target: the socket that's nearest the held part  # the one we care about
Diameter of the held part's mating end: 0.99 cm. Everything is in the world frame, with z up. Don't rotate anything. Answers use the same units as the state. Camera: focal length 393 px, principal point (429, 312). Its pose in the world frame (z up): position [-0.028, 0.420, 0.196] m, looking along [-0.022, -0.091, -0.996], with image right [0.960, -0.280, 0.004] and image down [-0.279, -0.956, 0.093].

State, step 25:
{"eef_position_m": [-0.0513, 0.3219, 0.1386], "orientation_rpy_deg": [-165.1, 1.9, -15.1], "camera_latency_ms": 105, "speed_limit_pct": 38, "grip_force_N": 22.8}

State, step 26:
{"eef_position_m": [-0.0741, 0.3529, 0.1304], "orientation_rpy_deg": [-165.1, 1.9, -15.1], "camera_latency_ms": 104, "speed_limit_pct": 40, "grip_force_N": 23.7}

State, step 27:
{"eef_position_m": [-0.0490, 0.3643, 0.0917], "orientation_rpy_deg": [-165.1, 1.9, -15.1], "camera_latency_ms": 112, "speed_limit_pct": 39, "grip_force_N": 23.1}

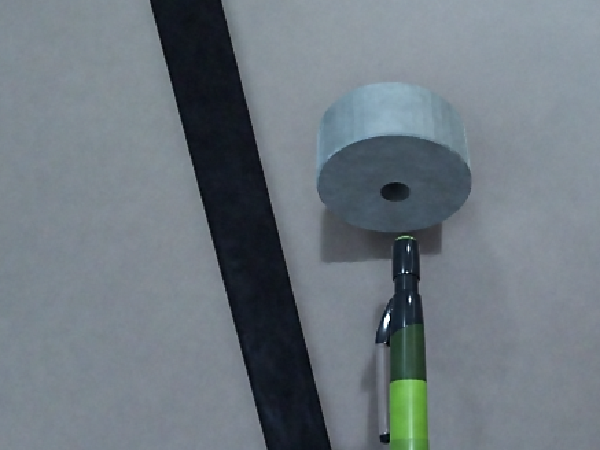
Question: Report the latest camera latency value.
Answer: 112 ms
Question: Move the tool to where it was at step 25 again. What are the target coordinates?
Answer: [-0.0513, 0.3219, 0.1386]
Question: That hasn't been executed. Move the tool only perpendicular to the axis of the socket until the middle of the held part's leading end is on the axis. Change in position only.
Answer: [-0.0023, 0.0015, 0.0021]
